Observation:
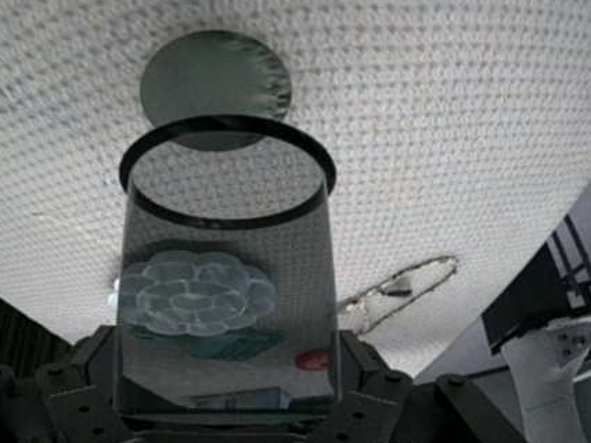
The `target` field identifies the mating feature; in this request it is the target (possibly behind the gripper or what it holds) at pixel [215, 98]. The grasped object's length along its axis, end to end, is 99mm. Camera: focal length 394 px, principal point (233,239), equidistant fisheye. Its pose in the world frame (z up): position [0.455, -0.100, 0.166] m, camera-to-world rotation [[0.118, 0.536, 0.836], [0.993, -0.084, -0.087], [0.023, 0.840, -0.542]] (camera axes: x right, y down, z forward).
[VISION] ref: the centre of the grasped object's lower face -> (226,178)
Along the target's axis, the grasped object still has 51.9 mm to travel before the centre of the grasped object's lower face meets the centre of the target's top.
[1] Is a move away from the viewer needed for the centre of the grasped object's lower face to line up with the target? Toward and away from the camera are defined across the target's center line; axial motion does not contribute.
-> no
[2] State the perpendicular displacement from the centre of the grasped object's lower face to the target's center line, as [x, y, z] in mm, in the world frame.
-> [-3.8, -4.6, 0.0]
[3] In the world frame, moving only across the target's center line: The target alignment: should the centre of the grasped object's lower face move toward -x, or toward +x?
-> -x
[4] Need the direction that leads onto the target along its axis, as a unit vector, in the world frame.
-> [0.00, 0.00, -1.00]
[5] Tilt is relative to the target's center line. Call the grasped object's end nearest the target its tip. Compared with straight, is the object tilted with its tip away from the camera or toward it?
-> It's tilted with its tip toward the camera.
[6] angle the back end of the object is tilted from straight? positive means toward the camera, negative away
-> -11°
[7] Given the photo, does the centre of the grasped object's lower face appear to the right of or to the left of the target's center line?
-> right
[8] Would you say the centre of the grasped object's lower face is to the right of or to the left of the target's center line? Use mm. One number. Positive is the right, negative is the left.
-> 5
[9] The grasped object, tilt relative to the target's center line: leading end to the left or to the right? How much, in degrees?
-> 1° right
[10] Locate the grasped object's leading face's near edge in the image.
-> (228,109)
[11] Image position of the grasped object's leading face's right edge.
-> (329,180)
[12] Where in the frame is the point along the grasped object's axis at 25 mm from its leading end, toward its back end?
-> (226,232)
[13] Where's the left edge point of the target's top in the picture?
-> (139,100)
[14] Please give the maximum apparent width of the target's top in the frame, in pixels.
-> 153
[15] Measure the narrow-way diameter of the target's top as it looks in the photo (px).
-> 119
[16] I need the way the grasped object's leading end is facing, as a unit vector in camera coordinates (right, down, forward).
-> [0.00, -0.93, 0.37]
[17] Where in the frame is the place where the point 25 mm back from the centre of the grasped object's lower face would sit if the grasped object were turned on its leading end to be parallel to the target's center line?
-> (227,226)
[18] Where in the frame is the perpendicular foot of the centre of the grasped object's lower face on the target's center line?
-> (214,173)
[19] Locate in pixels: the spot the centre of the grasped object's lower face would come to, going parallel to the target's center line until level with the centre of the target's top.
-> (225,103)
